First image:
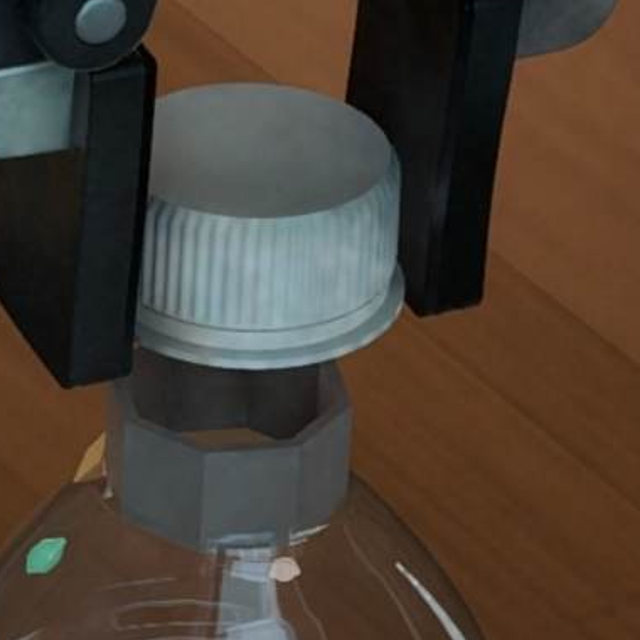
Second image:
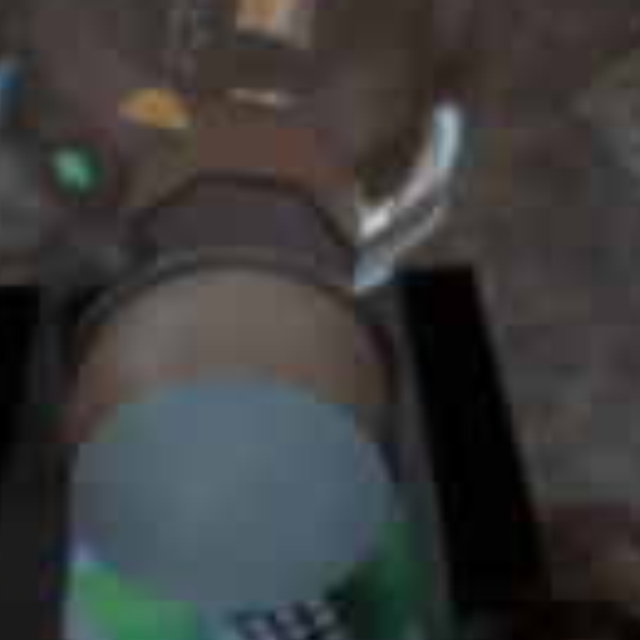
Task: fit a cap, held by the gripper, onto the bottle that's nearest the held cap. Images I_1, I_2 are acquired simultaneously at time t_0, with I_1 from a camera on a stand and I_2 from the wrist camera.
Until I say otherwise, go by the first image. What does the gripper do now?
Move the cap 1 mm to the left and 3 mm away from the viewer. Then push it straight on.
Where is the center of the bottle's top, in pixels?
(229, 386)
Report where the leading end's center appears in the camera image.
(246, 289)
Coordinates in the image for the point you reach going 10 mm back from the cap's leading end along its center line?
(250, 200)
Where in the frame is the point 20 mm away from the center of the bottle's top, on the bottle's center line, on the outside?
(238, 213)
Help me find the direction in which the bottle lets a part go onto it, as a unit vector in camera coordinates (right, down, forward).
[-0.04, 0.87, 0.50]
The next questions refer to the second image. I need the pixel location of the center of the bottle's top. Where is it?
(237, 276)
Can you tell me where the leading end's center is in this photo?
(234, 387)
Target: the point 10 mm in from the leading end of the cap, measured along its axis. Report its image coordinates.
(232, 459)
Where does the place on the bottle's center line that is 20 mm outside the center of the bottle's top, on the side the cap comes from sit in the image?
(233, 408)
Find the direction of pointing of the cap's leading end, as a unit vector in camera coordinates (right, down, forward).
[0.00, -0.63, 0.78]
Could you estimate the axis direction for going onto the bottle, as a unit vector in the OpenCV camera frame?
[-0.01, -0.65, 0.76]
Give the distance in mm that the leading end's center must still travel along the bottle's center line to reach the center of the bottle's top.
13 mm
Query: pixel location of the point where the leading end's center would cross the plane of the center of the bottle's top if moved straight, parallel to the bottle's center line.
(237, 302)
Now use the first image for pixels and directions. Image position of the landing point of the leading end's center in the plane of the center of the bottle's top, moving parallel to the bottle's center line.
(240, 403)
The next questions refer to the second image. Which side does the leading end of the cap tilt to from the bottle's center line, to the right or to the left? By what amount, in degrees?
0°
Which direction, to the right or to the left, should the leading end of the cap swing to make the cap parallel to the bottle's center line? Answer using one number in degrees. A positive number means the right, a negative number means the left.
0
